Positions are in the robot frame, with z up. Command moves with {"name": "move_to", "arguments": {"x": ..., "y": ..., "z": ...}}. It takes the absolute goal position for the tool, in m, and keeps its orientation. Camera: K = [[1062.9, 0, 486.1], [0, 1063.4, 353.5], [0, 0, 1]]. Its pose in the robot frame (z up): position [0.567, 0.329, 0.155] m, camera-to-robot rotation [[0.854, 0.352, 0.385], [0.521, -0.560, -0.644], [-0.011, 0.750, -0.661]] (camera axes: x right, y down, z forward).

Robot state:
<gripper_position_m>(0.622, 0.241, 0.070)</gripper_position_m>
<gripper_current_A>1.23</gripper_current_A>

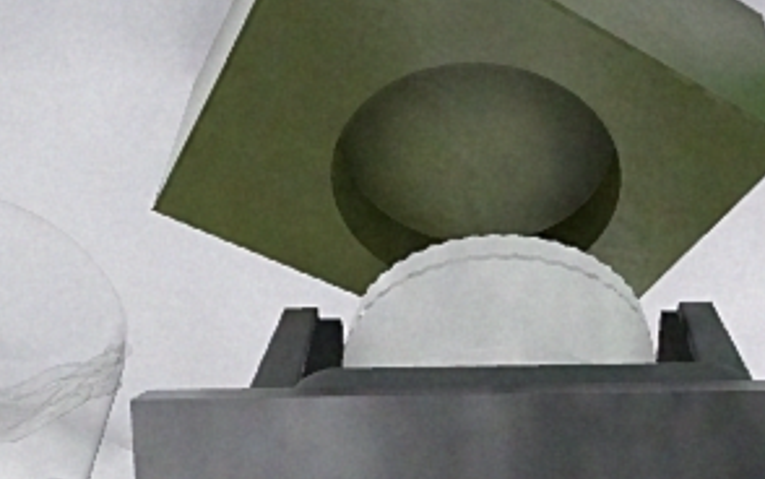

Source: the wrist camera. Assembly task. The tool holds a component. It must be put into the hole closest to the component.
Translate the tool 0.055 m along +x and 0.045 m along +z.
{"name": "move_to", "arguments": {"x": 0.677, "y": 0.241, "z": 0.115}}
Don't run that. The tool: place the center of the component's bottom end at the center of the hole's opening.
{"name": "move_to", "arguments": {"x": 0.619, "y": 0.240, "z": 0.039}}
